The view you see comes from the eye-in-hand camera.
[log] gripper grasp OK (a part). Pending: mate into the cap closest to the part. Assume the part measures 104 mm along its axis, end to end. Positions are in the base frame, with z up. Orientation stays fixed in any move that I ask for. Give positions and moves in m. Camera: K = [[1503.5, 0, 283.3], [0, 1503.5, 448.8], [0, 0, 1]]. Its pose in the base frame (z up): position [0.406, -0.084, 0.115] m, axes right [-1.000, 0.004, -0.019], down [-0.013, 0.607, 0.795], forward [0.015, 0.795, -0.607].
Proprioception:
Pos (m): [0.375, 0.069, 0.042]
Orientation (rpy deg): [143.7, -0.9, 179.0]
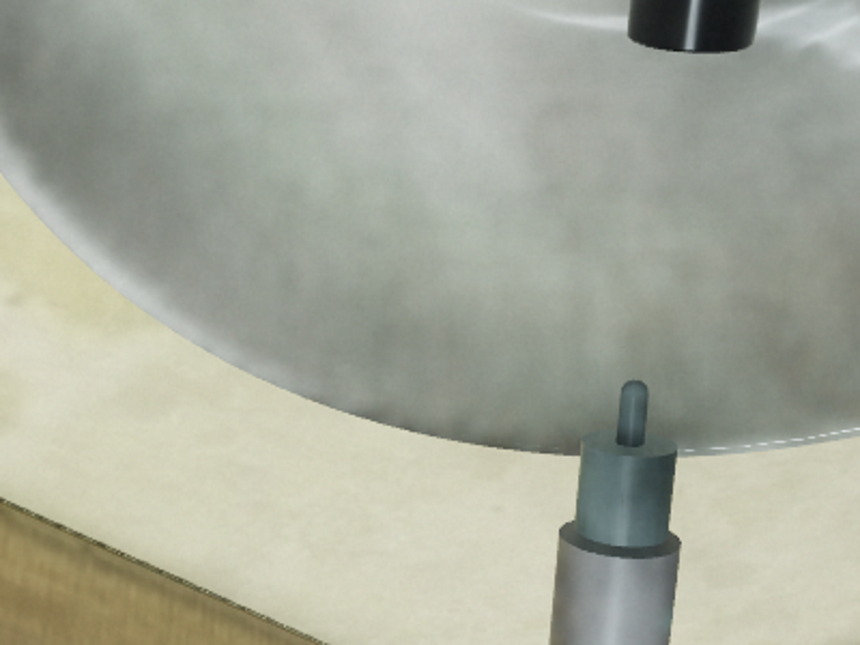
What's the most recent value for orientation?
[143.7, -0.9, 179.0]
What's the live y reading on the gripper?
0.069
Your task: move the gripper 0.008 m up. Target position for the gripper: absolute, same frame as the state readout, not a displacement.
[0.375, 0.069, 0.050]
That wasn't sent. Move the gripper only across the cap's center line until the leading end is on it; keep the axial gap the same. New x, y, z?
[0.370, 0.075, 0.029]
